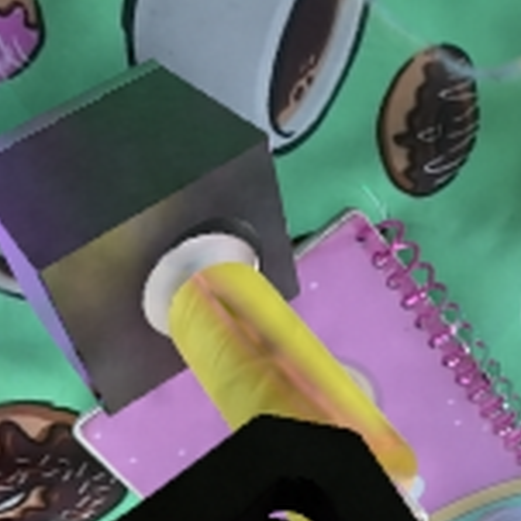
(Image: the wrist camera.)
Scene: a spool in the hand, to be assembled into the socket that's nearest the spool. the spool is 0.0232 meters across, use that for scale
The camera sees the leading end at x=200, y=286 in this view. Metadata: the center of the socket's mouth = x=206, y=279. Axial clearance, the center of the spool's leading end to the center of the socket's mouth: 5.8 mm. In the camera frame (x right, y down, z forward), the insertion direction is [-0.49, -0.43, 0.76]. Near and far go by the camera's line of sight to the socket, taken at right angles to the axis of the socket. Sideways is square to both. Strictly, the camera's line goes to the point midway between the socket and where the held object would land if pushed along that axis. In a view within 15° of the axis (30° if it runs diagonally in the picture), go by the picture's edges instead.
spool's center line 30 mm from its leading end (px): x=277, y=388
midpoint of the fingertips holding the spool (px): x=295, y=478
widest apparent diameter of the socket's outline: 139 px
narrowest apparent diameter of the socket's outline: 95 px
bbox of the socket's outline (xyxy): [145, 217, 262, 338]
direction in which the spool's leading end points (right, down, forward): [-0.36, -0.44, 0.82]
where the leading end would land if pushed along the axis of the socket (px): x=184, y=270
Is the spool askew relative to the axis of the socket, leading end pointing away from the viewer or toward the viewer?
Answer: away
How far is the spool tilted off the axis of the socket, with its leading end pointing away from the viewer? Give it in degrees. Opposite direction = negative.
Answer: 6
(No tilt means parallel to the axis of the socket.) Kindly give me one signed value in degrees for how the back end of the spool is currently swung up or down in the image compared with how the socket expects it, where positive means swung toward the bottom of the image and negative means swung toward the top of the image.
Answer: +6°
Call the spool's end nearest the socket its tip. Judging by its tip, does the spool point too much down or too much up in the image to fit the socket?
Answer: up
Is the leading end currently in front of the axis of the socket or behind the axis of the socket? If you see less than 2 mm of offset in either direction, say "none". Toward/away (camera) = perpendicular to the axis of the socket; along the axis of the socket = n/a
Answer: in front
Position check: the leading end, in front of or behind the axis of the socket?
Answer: in front
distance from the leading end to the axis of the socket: 6 mm
